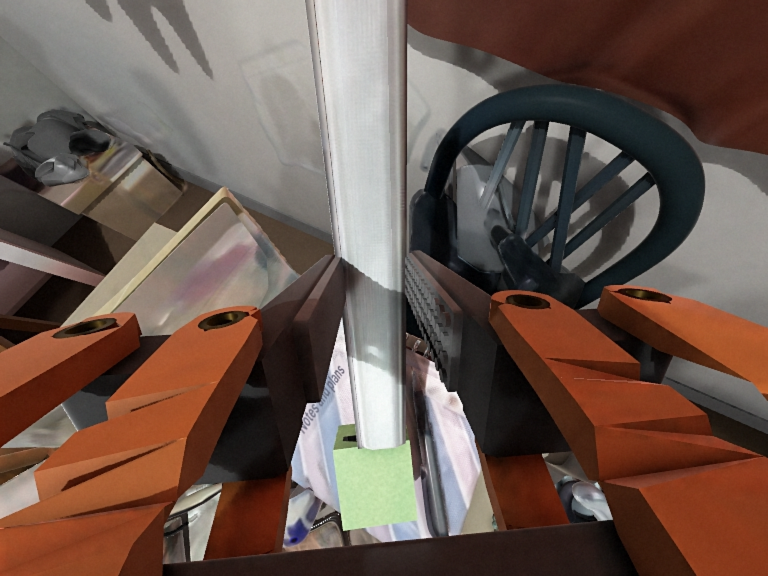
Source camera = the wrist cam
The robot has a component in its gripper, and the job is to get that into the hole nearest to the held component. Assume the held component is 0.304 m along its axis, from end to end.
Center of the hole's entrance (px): [371, 436]
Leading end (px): [381, 446]
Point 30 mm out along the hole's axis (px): [366, 396]
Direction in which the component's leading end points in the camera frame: [0.03, 0.92, 0.40]
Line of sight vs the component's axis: 33°
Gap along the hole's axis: 3 mm
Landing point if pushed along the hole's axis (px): [382, 450]
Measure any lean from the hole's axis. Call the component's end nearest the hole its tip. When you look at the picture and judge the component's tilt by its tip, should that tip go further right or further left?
The tip should go further right.
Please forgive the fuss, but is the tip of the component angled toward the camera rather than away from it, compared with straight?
No
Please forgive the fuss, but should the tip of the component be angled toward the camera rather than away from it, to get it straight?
Yes
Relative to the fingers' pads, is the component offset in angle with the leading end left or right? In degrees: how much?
0°
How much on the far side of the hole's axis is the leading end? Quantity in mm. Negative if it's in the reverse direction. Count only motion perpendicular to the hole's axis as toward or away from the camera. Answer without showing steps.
-15
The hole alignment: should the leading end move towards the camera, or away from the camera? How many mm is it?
15 mm away
